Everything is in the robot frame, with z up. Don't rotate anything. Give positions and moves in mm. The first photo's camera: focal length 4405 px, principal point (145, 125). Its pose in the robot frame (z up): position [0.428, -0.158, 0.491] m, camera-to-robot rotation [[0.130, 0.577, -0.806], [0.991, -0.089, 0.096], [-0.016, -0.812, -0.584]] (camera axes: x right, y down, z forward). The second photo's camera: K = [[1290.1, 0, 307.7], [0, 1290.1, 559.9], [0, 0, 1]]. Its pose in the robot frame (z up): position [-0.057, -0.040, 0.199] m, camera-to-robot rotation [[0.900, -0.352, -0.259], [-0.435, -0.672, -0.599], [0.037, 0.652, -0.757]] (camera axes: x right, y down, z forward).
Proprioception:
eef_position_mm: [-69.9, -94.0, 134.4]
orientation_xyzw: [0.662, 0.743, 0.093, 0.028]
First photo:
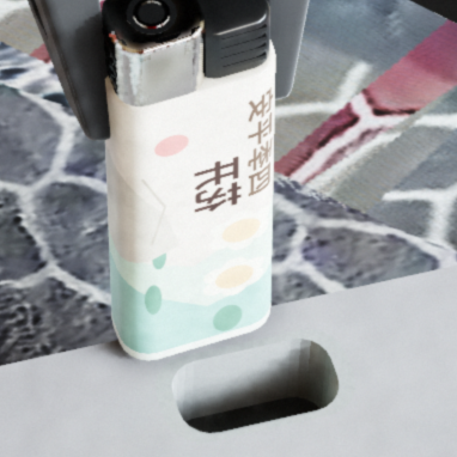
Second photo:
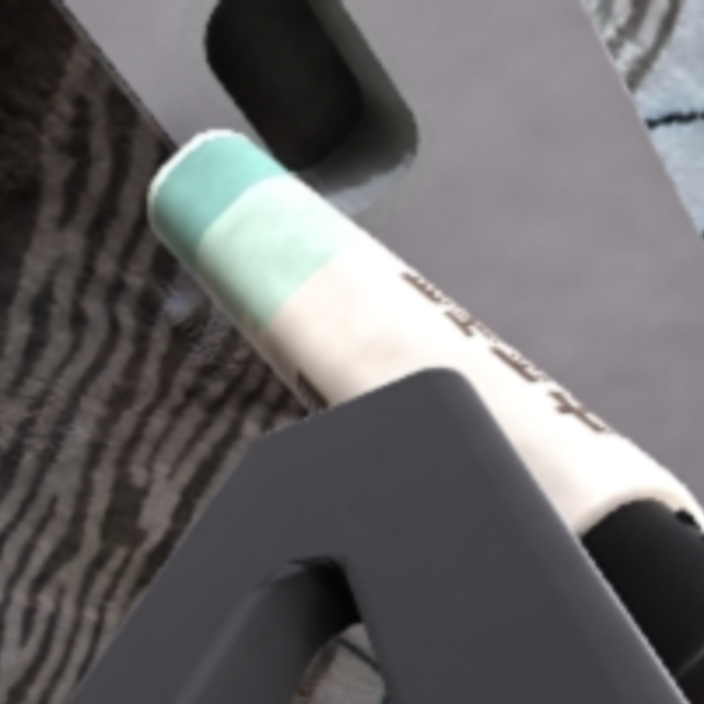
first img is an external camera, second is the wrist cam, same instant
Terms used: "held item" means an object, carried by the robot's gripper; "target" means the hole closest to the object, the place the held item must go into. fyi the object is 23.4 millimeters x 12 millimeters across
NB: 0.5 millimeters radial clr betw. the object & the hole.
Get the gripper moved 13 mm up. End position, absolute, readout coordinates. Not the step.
[-69.9, -94.0, 147.4]
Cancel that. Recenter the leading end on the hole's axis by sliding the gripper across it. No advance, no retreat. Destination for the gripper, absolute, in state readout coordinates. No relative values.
[-58.3, -86.0, 130.7]
